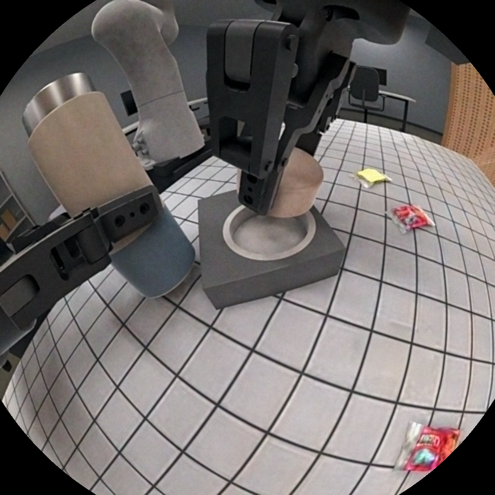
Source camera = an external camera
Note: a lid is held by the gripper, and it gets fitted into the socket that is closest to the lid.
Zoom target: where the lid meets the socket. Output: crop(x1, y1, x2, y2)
crop(170, 140, 360, 330)
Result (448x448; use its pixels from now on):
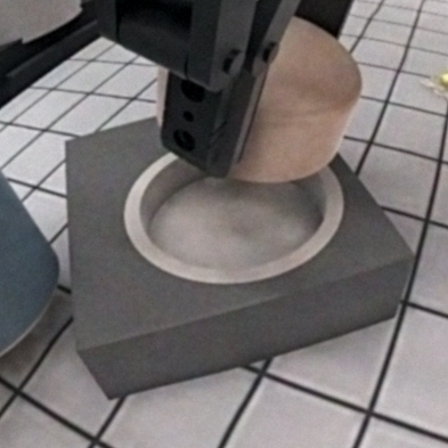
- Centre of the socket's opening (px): (232, 196)
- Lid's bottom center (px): (250, 113)
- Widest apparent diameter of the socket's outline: 188 px
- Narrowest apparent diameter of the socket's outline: 126 px
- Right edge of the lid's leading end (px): (338, 123)
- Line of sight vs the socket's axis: 49.1°
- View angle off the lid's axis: 51.6°
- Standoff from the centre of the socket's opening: 24.6 mm
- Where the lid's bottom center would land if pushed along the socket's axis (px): (254, 170)
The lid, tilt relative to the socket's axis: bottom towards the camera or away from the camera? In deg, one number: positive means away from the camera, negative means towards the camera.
8.9
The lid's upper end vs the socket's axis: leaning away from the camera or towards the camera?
Towards
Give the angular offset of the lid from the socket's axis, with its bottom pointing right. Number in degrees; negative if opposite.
-13.1
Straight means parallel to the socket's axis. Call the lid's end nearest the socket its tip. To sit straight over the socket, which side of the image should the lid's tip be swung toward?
Right
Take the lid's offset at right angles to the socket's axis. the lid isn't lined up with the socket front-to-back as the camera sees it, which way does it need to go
forward, toward the camera
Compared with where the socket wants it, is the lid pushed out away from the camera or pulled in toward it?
Pushed out
